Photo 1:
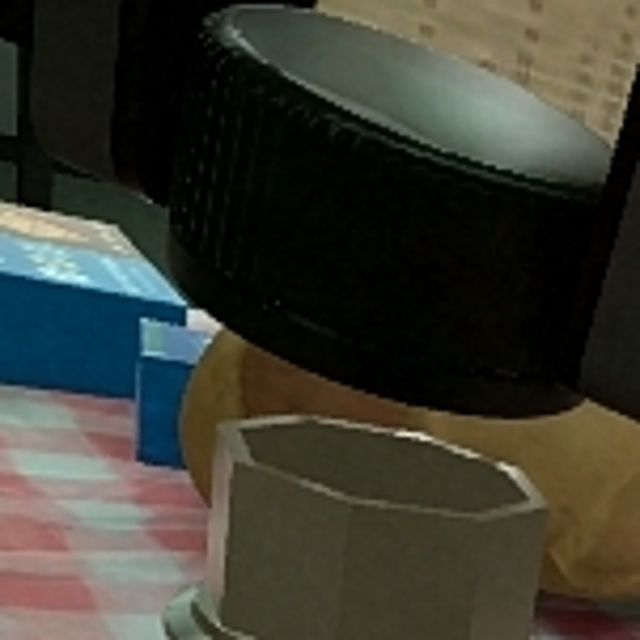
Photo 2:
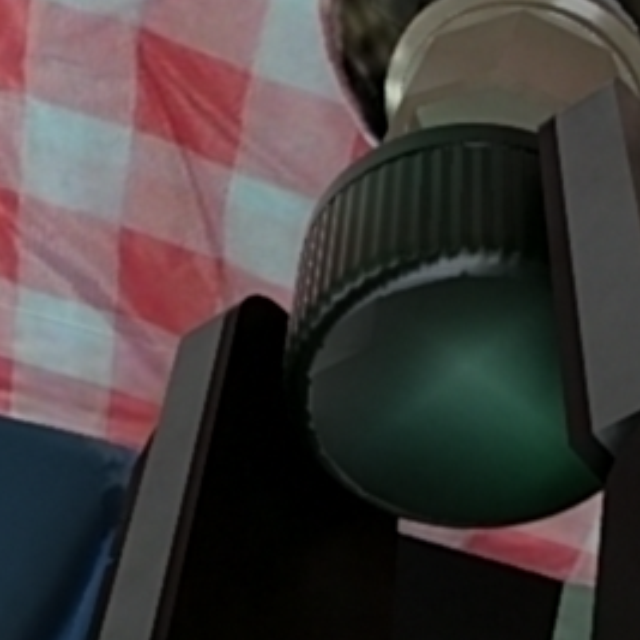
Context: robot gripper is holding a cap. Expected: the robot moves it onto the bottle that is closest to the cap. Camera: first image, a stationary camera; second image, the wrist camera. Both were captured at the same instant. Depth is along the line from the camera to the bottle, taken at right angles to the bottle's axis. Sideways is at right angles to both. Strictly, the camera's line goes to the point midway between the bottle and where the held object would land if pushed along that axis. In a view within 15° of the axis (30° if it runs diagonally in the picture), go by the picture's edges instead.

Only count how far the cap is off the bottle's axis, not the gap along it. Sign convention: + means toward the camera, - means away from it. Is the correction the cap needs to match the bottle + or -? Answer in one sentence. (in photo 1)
The correction is -.

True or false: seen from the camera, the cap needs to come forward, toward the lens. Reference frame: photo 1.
False

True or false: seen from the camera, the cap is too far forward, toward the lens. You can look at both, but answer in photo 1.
True

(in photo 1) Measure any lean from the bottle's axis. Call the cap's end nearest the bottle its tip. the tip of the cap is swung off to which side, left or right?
left

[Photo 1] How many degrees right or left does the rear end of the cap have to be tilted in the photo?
4° left.

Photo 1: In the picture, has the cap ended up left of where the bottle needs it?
Yes

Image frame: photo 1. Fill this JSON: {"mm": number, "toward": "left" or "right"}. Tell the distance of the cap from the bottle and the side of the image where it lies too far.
{"mm": 0.7, "toward": "left"}

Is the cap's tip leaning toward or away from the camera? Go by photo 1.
It's leaning away from the camera.

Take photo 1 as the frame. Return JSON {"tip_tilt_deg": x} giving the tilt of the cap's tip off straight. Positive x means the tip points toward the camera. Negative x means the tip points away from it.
{"tip_tilt_deg": -11}
